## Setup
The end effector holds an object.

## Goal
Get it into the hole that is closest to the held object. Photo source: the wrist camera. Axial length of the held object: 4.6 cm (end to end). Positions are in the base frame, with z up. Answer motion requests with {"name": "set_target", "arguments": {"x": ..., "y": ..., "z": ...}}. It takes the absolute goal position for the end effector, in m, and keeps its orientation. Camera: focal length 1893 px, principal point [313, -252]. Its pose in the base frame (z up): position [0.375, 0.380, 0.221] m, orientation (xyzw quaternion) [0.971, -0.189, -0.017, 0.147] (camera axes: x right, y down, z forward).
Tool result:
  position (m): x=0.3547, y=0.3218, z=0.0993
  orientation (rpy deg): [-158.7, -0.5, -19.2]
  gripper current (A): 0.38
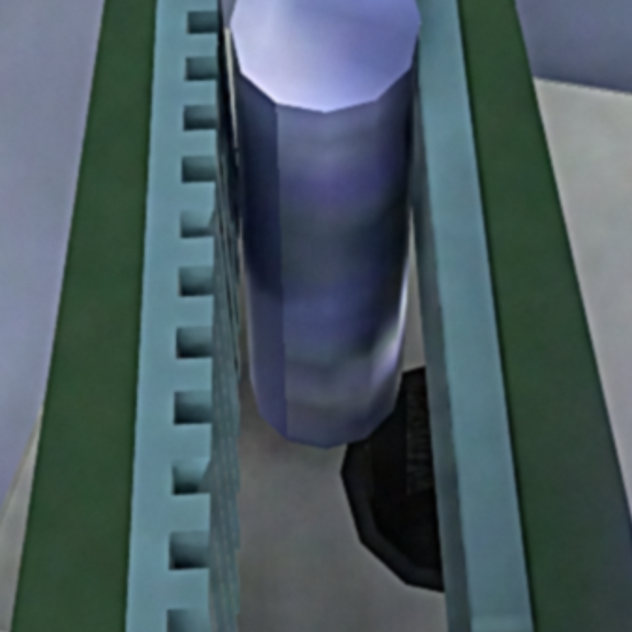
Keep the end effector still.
{"name": "set_target", "arguments": {"x": 0.3547, "y": 0.3218, "z": 0.0993}}

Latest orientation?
[-158.7, -0.5, -19.2]

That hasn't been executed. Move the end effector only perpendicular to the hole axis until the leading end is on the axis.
{"name": "set_target", "arguments": {"x": 0.3650, "y": 0.3181, "z": 0.0995}}
